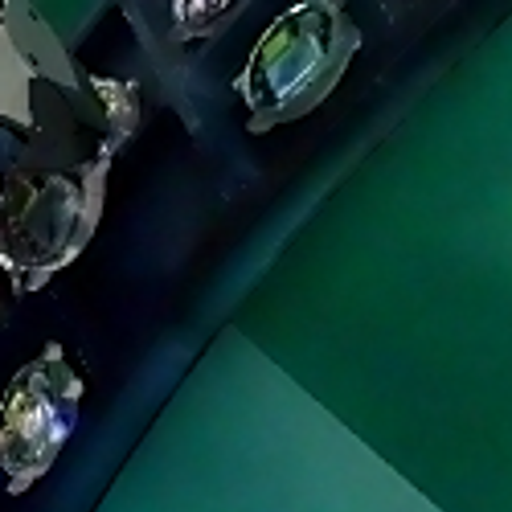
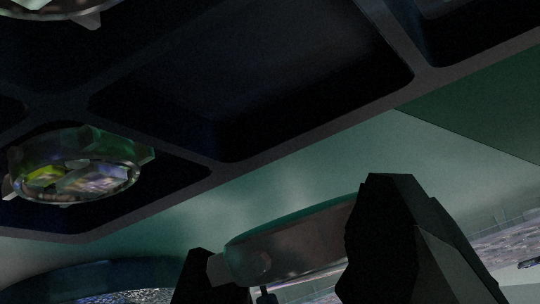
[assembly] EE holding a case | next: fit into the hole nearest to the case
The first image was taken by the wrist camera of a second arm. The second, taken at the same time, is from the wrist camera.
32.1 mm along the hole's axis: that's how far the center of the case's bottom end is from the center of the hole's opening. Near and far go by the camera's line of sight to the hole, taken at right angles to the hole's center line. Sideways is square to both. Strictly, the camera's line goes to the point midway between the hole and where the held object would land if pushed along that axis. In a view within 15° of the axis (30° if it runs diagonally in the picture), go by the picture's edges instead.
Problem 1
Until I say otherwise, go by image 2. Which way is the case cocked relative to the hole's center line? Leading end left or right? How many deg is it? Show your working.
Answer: Leading end at (297,214)
10 mm back along its center line: (313,257)
If it were straight, that would be at (309,258)
The difference has a component of 4.1 px right
At about 4.56 px/mm, that's 4.1 / 4.56 = 0.9 mm
Its tail end leans asin(0.9 / 10) = 5° that way, so its leading end points left
Final answer: 5° left
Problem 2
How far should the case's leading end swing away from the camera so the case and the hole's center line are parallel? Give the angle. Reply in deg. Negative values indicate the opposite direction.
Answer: 19
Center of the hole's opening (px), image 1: (134,232)
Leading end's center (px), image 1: (60,205)
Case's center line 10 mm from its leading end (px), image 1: (39,204)
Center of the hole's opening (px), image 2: (264,91)
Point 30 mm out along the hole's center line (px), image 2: (295,206)
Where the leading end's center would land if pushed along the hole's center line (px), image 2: (264,91)
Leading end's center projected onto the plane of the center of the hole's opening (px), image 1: (134,232)
